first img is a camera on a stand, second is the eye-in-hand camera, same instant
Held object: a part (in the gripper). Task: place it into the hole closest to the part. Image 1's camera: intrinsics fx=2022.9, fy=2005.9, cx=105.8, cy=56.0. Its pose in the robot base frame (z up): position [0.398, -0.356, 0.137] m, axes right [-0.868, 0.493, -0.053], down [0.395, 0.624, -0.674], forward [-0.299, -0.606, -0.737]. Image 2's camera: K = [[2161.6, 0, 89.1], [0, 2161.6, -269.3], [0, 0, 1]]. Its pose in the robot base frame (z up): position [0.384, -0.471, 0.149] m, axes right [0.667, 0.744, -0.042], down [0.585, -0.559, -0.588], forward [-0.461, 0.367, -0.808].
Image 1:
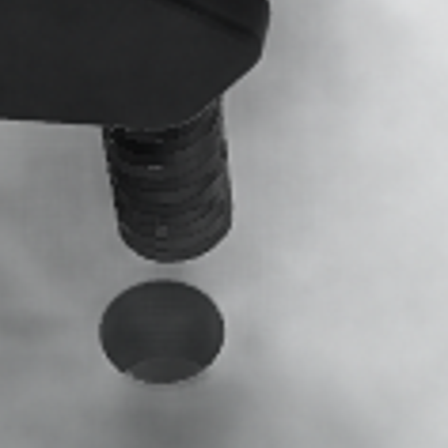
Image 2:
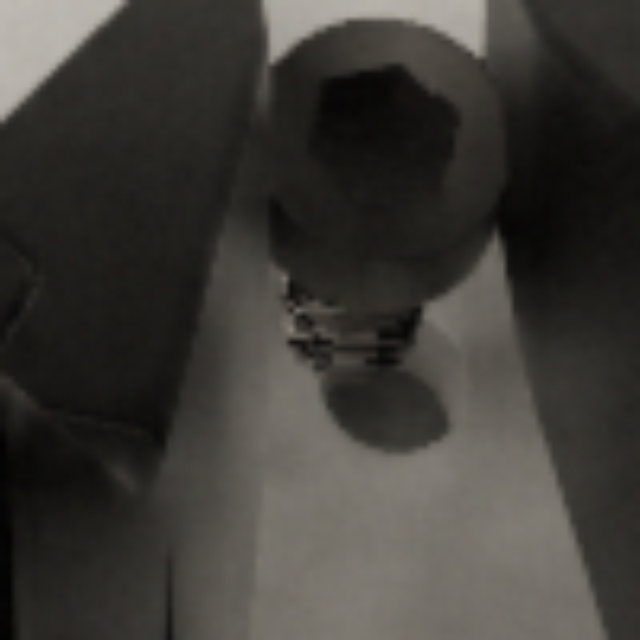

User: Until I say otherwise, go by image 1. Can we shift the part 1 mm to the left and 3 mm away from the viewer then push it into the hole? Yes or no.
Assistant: No. That move goes the wrong way. Tilt the part's back end 3° to the right, pivoting on its lower end. Move the part 1 mm to the left and 3 mm toward the viewer. Then slide it straight in.
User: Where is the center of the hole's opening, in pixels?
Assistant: (162, 330)
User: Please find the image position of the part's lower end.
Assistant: (176, 219)
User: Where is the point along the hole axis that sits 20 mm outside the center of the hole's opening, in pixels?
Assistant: (152, 155)
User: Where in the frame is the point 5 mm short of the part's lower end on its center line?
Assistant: (169, 174)
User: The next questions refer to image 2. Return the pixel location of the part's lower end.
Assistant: (347, 316)
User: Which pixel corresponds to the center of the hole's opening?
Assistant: (394, 379)
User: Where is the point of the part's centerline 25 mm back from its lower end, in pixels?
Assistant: (378, 158)
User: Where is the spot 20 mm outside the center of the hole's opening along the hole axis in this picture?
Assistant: (420, 253)
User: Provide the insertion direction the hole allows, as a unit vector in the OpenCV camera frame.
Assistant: [0.04, 0.59, 0.81]
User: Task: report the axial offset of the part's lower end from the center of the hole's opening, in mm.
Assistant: 9 mm
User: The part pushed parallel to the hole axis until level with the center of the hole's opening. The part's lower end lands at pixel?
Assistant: (339, 370)
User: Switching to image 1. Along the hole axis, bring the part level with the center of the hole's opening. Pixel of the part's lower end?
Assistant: (179, 294)
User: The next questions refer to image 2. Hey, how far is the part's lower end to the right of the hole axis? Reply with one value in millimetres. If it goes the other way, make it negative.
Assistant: -3
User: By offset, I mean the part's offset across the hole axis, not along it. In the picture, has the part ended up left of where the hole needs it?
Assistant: Yes
